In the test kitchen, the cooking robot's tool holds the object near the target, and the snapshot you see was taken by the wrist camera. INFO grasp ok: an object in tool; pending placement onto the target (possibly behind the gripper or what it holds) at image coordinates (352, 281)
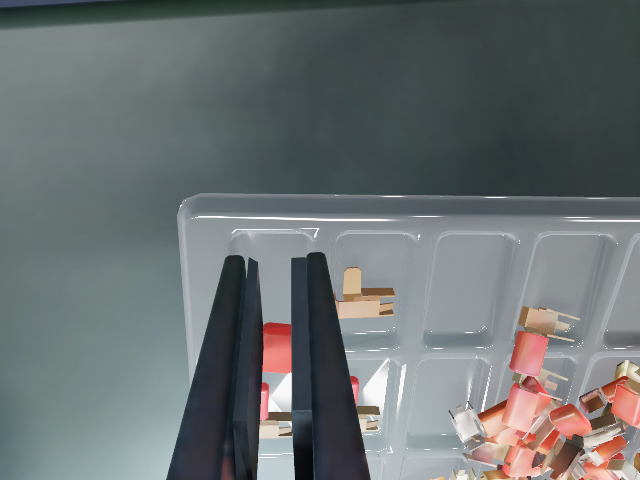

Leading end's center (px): (278, 340)
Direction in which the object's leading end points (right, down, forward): [-0.04, -0.53, 0.85]
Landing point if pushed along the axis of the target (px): (277, 282)
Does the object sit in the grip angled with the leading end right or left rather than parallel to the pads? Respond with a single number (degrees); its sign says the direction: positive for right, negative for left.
-0.1
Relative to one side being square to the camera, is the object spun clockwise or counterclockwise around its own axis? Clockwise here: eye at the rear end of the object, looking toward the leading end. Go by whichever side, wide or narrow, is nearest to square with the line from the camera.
Clockwise
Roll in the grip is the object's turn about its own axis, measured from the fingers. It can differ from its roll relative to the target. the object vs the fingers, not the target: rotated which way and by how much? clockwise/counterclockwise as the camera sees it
clockwise, 9.9°
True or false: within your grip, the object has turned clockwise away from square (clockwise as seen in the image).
True
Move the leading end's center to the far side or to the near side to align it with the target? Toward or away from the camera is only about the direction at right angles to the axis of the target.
Far side
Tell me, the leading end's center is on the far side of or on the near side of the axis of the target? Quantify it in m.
0.002 m to the near side
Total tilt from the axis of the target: 1.8°
